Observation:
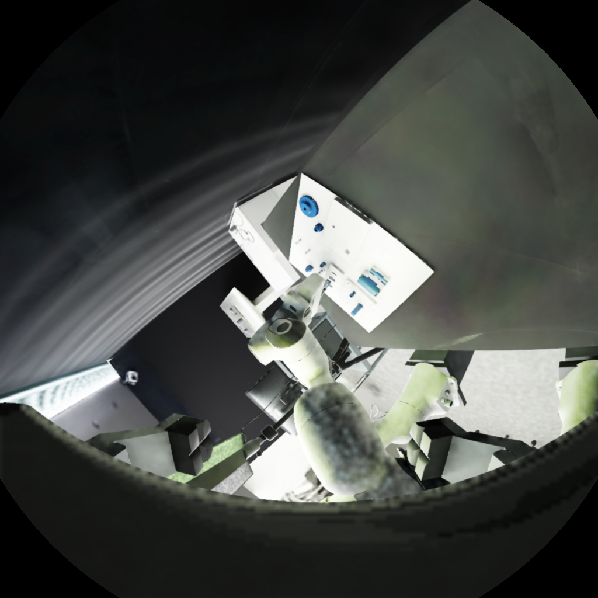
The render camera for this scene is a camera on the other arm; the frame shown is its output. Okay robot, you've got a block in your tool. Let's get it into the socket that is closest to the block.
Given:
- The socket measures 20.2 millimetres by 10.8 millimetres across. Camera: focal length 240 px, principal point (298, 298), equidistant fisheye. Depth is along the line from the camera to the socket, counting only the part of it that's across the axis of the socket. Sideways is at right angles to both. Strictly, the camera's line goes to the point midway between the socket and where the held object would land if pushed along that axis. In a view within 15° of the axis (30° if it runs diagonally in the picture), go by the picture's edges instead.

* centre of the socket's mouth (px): (332, 279)
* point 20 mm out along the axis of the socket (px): (328, 282)
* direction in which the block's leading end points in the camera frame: [0.61, -0.67, 0.42]
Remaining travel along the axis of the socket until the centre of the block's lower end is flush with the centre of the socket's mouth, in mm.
Can't tell exactly at this size: probably 0 to 46 mm. A closer look would settle it.
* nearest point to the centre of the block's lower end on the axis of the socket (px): (329, 281)
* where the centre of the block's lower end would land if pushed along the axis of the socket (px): (331, 278)
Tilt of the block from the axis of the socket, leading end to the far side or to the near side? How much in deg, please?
Unclear from this view: probably between 24.0° to the near side and 28.0° to the far side. I'd look again from closer, or from another side.
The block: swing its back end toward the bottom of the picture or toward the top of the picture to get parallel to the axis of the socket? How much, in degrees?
Can't tell exactly from this view: probably between 22.0° up and 31.0° down. A closer look or another angle would help.
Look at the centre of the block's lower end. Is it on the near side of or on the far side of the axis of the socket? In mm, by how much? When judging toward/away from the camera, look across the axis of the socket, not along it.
Unclear from this view: somewhere between 14 mm to the near side and 10 mm to the far side. A closer look or another angle would help.
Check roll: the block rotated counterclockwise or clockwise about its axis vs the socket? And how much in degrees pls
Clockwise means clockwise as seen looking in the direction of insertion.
Hard to tell from this view: somewhere between 23.0° clockwise and 59.0° counterclockwise. A closer look or another angle would help.
